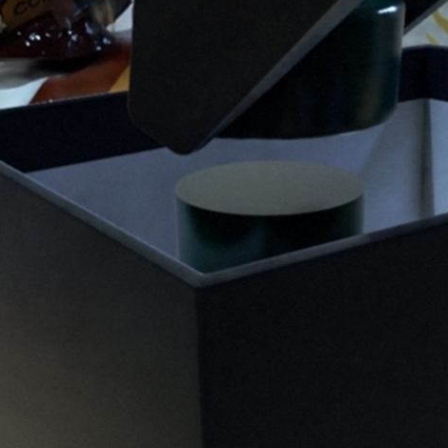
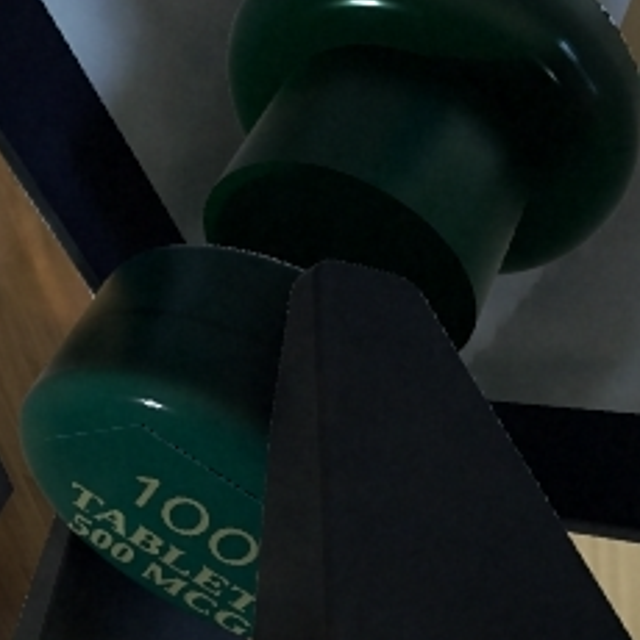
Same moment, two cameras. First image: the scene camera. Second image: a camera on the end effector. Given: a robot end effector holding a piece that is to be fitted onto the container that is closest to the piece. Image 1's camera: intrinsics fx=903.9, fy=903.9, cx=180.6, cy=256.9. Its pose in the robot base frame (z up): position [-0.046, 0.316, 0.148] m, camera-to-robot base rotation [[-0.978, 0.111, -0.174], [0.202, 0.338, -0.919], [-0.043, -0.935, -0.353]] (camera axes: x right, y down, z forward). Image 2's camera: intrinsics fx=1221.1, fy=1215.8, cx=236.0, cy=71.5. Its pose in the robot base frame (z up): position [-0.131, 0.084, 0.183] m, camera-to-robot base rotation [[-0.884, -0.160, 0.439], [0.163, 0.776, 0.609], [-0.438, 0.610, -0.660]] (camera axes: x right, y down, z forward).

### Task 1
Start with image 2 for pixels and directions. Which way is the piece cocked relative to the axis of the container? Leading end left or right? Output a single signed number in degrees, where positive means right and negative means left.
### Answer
-1
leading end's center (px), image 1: [265, 112]

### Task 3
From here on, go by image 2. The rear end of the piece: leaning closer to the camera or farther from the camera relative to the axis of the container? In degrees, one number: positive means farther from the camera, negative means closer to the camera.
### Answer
-1
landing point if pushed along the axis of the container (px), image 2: [324, 289]
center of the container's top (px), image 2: [333, 271]
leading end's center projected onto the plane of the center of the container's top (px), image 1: [265, 191]
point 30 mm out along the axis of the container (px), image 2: [204, 512]
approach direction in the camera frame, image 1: [0.04, 0.93, 0.35]
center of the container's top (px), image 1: [269, 185]
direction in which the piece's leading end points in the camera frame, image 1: [0.02, 0.94, 0.35]
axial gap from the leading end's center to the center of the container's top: 12.7 mm

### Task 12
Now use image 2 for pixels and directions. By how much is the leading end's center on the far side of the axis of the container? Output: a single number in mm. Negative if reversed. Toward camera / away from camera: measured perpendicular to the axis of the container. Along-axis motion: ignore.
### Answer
3.7

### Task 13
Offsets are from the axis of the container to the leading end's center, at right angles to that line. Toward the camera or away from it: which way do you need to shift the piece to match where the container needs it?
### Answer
Toward
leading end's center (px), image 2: [275, 380]

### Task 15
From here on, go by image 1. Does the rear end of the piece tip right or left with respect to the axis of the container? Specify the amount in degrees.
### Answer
right, 1 degree

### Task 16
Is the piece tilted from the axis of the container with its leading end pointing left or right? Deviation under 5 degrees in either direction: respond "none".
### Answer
none
